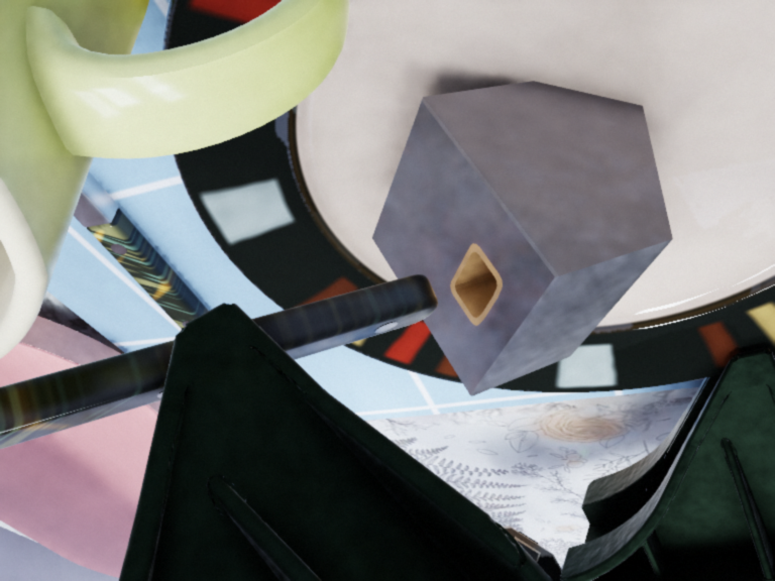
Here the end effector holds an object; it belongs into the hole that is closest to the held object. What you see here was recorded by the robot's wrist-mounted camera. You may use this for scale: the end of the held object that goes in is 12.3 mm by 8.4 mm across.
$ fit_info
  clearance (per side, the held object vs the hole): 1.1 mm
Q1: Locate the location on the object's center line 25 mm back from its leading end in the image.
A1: (328, 324)
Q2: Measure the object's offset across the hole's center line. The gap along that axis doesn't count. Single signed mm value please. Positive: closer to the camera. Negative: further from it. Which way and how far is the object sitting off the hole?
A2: -4.5
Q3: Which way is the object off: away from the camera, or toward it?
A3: away
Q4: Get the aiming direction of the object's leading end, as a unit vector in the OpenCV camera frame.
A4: [0.88, -0.24, 0.41]
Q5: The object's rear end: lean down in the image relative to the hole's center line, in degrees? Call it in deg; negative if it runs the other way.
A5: -1.0
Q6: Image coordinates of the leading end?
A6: (429, 295)
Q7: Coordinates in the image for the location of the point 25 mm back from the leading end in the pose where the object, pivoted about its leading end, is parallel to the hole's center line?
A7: (331, 325)
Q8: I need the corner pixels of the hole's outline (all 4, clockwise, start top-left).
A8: (474, 248), (500, 284), (476, 322), (453, 287)
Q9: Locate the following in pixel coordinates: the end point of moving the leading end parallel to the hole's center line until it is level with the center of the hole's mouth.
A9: (463, 284)
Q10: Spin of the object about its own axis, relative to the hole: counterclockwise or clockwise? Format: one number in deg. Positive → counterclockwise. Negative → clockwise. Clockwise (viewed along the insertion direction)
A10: -12.5
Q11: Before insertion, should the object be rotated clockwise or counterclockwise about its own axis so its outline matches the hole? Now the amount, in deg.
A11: 12.5° counterclockwise
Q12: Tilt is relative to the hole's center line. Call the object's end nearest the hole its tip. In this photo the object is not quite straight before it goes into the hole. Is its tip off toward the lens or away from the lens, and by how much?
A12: Toward the lens, 3.5°
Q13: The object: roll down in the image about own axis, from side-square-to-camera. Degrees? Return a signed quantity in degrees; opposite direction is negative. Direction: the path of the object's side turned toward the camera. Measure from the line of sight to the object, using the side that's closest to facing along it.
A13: -16.2
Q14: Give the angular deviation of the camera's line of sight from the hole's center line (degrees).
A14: 55.0
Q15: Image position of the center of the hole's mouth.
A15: (475, 285)
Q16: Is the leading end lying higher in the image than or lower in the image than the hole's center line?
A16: higher
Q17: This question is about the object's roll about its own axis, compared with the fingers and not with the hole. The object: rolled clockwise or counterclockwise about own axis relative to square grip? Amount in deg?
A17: 12.8° clockwise
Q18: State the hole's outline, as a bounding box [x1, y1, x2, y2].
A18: [453, 248, 500, 322]
